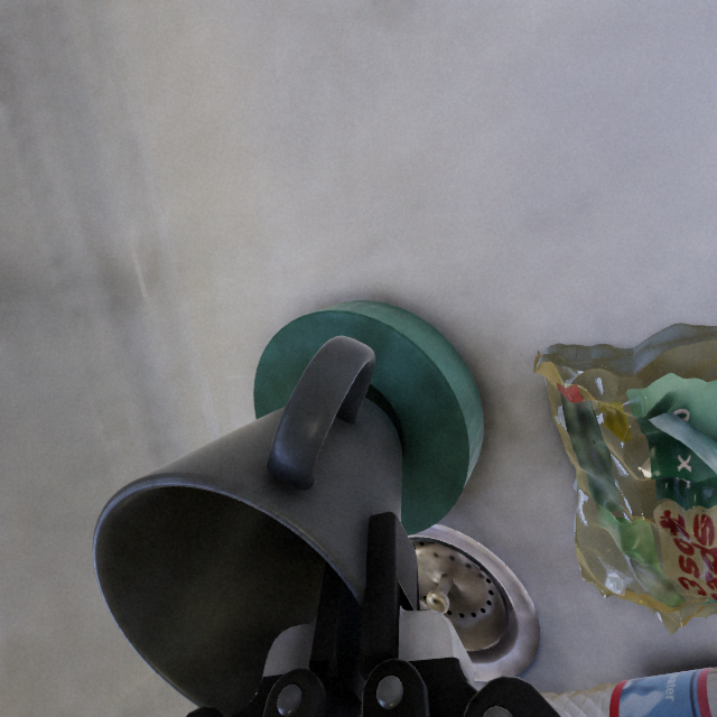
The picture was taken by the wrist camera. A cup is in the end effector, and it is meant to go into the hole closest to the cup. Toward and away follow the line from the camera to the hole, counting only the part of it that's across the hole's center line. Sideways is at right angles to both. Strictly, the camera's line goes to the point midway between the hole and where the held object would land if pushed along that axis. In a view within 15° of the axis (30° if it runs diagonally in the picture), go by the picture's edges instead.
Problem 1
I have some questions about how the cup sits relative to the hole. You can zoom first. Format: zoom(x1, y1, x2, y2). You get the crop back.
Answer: zoom(30, 240, 440, 650)
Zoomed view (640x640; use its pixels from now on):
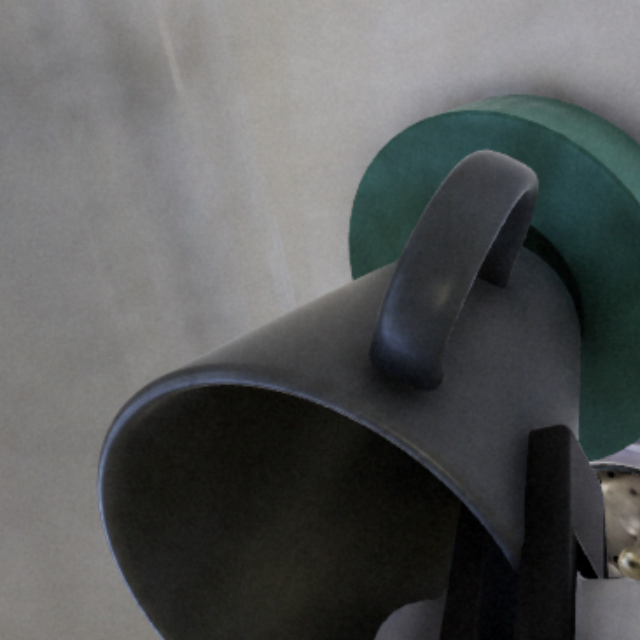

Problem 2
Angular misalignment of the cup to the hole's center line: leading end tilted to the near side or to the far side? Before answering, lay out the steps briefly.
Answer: Leading end at (490, 317)
50 mm back along its center line: (421, 419)
If it were straight, that would be at (388, 409)
The difference has a component of 16.5 px to the near side
At about 2.59 px/mm, that's 16.5 / 2.59 = 6.4 mm
Its tail end leans asin(6.4 / 50) = 7° that way, so its leading end points to the far side
Answer: Far side

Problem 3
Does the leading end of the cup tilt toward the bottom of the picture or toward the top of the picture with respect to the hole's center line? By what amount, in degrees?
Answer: Up, 8°
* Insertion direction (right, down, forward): [0.48, -0.29, 0.83]
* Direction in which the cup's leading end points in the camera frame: [0.30, -0.31, 0.90]
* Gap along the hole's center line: 7.5 mm
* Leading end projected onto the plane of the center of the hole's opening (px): (502, 306)
